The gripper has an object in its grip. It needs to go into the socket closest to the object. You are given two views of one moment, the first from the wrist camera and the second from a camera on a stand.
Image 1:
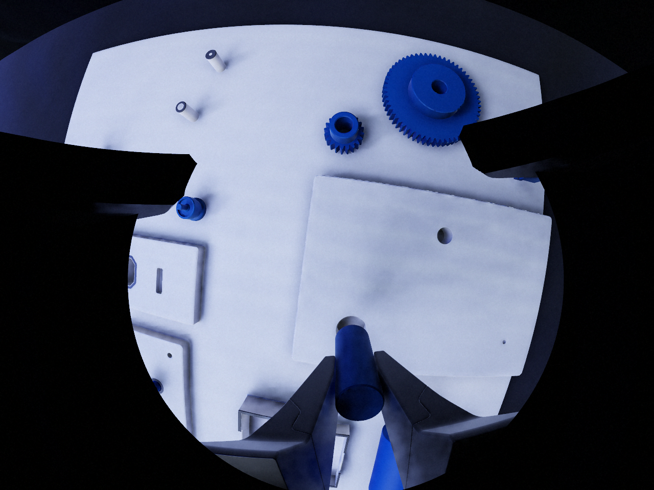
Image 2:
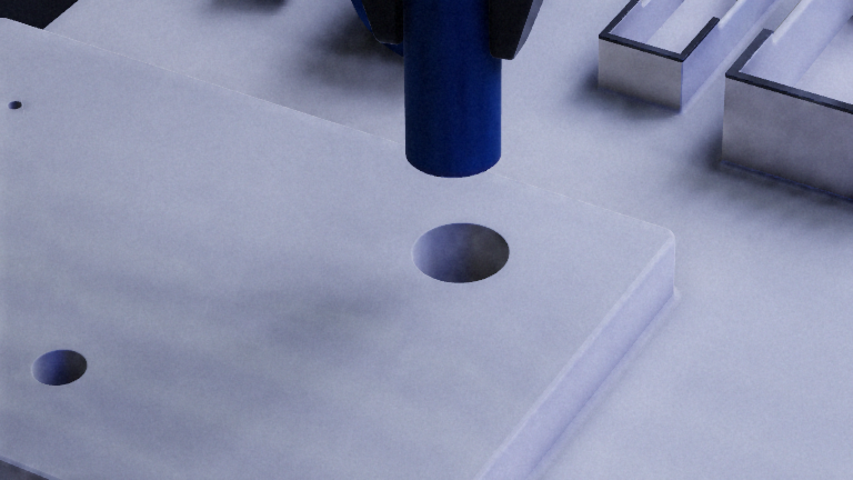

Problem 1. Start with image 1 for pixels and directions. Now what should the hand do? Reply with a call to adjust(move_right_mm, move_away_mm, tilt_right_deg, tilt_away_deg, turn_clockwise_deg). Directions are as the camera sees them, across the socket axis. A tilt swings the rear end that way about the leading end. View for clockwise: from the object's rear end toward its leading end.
adjust(0.1, 3.1, -1, -6, 0)
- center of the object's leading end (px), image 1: (352,339)
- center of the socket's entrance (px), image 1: (351,330)
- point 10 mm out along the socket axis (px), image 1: (351,336)
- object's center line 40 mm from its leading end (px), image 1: (358,388)
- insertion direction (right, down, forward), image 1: [0.05, -0.03, 1.00]
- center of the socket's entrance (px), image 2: (460,252)
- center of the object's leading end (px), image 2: (453,155)
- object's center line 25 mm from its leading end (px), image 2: (452,22)
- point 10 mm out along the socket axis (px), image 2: (459,206)
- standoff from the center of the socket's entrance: 23.0 mm
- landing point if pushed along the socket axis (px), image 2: (456,262)
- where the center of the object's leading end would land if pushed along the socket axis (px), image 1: (350,325)
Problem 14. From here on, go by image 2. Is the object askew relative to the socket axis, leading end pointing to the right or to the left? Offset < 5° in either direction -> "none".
none
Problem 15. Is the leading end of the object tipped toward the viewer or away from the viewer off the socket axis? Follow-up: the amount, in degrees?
toward, 6.3°
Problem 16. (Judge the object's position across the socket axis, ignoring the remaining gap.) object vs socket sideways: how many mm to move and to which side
0.8 mm, right
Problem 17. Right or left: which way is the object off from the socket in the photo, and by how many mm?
Left, 0.8 mm
